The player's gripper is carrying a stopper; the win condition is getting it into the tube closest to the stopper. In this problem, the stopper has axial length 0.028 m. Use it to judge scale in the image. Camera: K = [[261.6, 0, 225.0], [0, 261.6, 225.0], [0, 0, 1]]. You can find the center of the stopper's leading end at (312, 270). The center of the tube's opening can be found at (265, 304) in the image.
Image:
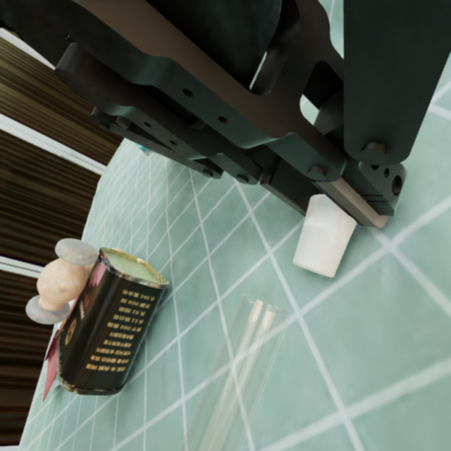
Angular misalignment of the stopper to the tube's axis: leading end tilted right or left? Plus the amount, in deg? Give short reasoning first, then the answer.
Leading end at (312, 270)
20 mm back along its center line: (329, 222)
If it were straight, that would be at (329, 223)
The difference has a component of 1.0 px left
At about 2.69 px/mm, that's 1.0 / 2.69 = 0.4 mm
Its back end leans asin(0.4 / 20) = 1° that way, so its leading end points right
=> right, 1 deg
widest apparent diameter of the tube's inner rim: 49 px
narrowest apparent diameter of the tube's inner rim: 5 px
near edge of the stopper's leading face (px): (313, 269)
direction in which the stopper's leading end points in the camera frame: [-0.37, 0.92, -0.10]
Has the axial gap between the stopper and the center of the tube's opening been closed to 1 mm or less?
no
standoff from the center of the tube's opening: 18.7 mm
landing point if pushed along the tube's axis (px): (294, 316)
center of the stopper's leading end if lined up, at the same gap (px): (283, 258)
